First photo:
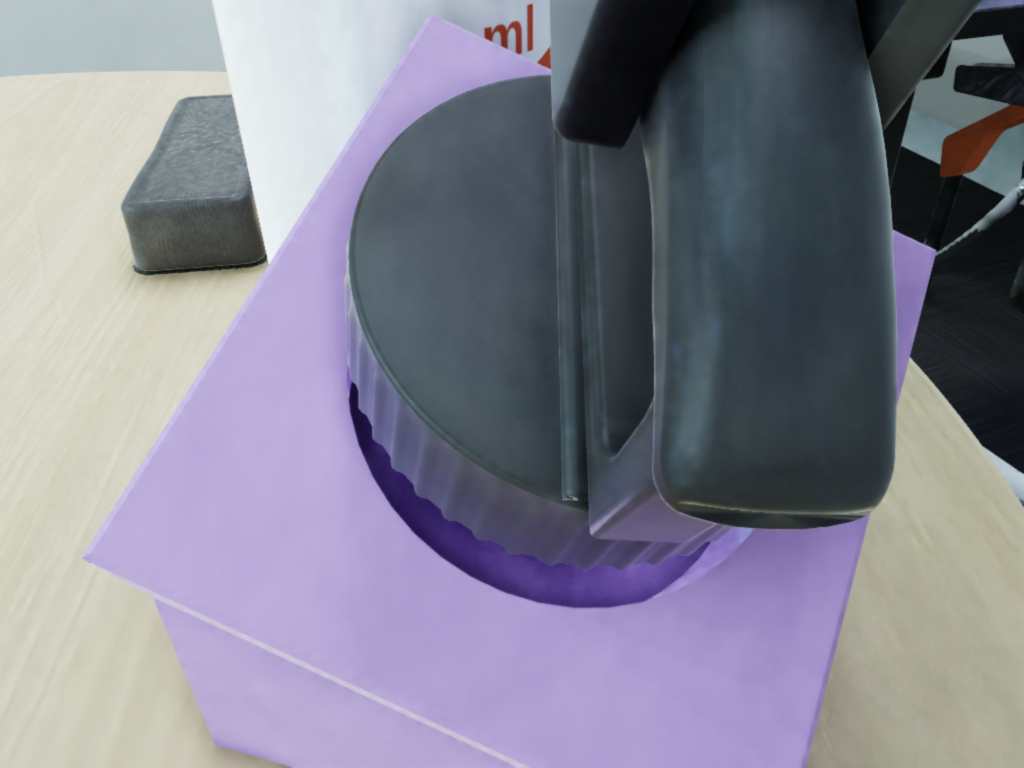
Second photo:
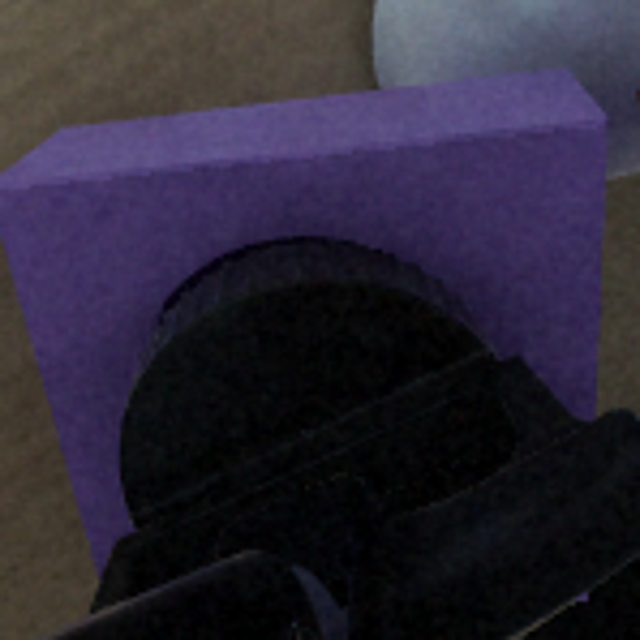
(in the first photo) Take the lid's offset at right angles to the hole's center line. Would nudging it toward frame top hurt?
Yes

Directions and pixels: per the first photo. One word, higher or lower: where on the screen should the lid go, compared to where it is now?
lower

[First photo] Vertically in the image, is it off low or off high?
High

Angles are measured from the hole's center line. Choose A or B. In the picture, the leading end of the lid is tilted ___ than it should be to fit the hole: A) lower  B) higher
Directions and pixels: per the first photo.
A

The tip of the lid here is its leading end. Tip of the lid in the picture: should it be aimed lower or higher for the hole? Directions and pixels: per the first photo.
higher

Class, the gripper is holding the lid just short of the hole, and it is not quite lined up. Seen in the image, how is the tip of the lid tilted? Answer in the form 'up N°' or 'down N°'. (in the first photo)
down 7.6°

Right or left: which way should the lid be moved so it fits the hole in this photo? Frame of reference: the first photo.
right
